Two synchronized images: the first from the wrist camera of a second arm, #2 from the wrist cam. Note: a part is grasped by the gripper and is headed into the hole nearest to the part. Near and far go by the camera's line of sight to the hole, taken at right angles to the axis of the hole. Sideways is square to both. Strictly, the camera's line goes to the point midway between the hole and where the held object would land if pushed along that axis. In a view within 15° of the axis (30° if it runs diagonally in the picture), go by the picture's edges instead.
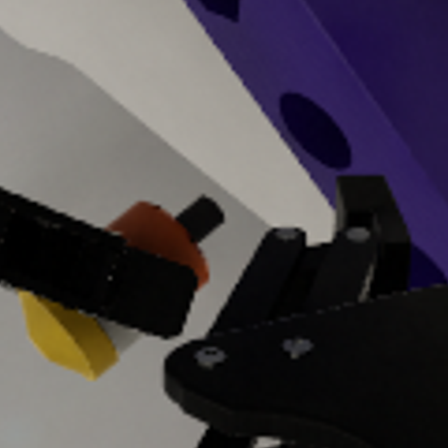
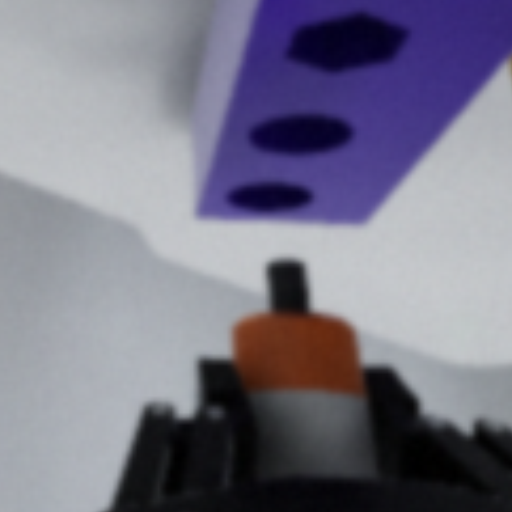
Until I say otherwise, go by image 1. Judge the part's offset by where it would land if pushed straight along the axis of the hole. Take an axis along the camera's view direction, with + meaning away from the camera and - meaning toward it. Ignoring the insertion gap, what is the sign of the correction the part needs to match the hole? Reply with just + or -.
-
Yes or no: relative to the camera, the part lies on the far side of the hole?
Yes
